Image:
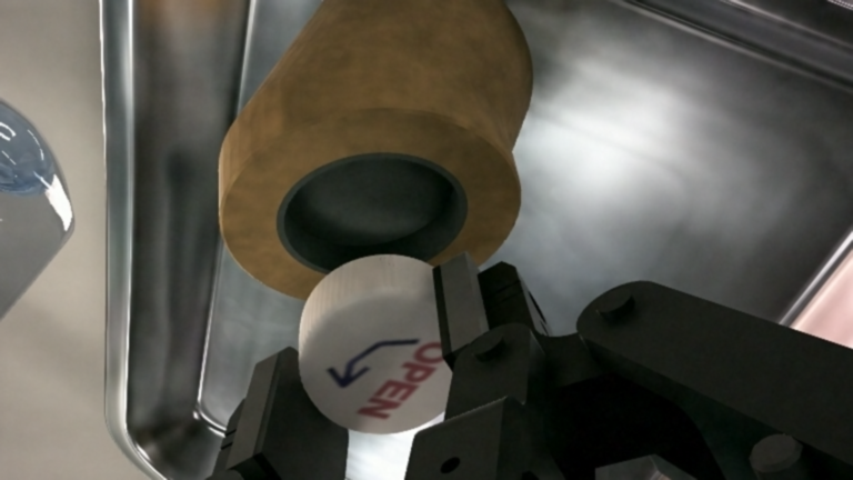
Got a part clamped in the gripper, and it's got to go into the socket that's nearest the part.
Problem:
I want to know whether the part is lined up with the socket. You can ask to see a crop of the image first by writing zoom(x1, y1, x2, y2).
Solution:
zoom(190, 10, 630, 450)
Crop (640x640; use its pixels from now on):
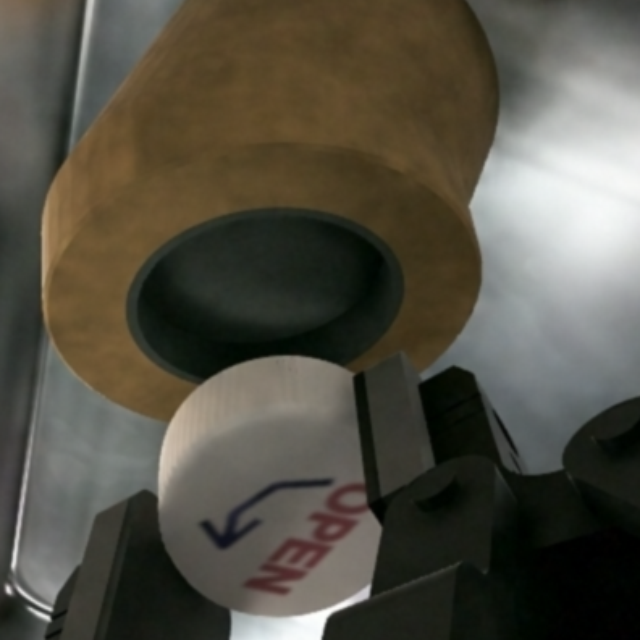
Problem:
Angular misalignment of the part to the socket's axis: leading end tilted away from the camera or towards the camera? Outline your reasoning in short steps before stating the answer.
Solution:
If it were straight, the part would be seen about 57° from end-on
It's seen about 32° from end-on
Its back end leans 57 - 32 = 25° towards the camera, so its leading end points away from the camera
So: Away
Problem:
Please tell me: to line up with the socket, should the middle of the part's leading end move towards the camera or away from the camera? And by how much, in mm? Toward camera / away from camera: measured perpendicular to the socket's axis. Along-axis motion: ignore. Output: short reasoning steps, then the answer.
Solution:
Leading end at x=282, y=464, socket at x=266, y=306
Gap along the axis ≈ 16.4 mm
Pushed straight in, it lands at x=269, y=365
Its miss has a component of 59.2 px away from the camera
Scale that way ≈ 4.64 px/mm
Offset = 59.2 / 4.64 = 12.8 mm
So: 12.8 mm towards
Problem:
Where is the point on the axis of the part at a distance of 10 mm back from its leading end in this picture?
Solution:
x=287, y=507
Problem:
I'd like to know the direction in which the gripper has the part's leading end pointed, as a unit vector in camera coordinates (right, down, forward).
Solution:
[-0.09, -0.45, 0.89]
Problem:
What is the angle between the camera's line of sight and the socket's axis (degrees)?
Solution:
50
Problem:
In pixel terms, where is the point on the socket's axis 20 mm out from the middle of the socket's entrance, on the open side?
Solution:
x=283, y=431
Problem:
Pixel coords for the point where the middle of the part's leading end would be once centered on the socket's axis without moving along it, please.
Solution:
x=280, y=407
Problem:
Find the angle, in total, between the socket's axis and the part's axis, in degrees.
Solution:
25
